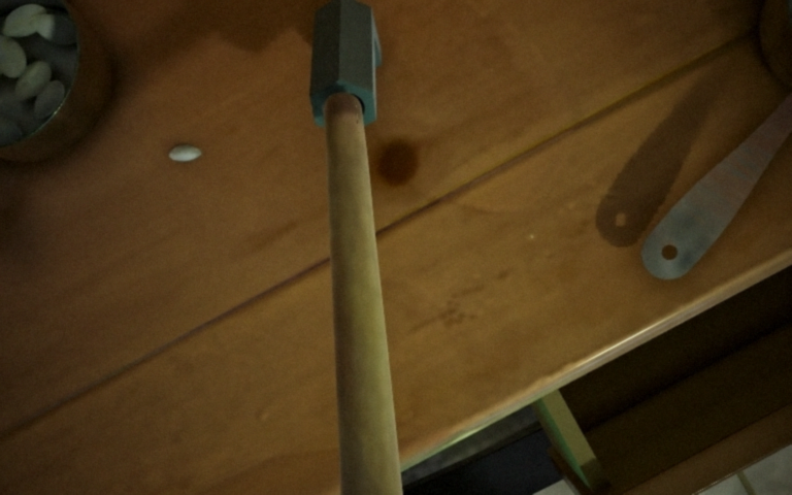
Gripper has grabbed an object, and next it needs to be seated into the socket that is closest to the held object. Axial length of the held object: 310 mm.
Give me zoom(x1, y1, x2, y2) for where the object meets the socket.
zoom(270, 20, 460, 210)
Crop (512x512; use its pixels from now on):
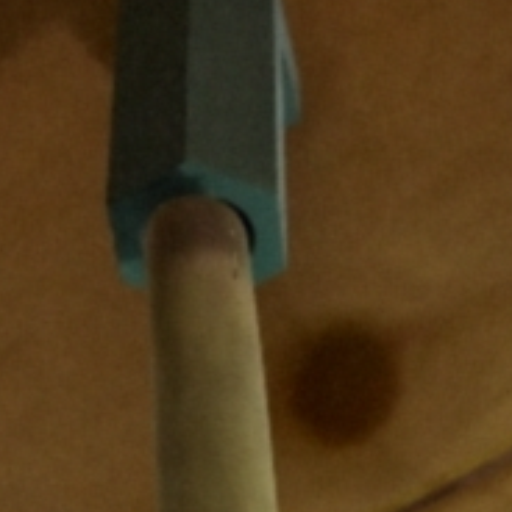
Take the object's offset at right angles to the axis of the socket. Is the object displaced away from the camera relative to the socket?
No
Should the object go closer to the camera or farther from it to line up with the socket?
Farther
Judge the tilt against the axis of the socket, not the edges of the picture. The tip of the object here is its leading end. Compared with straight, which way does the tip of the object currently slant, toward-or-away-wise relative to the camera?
Away from the camera
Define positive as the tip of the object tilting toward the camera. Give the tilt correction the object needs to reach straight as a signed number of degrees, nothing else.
3
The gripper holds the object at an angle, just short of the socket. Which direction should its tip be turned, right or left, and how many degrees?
Right, 3 degrees
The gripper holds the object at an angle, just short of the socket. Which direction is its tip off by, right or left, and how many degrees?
Left, 3 degrees
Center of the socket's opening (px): (197, 239)
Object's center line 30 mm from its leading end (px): (207, 398)
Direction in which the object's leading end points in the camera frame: [-0.10, -0.73, 0.67]
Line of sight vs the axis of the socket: 40°
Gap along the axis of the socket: 5.4 mm
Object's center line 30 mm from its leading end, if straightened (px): (190, 409)
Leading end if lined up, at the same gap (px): (197, 269)
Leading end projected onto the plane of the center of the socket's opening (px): (194, 194)
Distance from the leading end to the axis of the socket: 6.6 mm
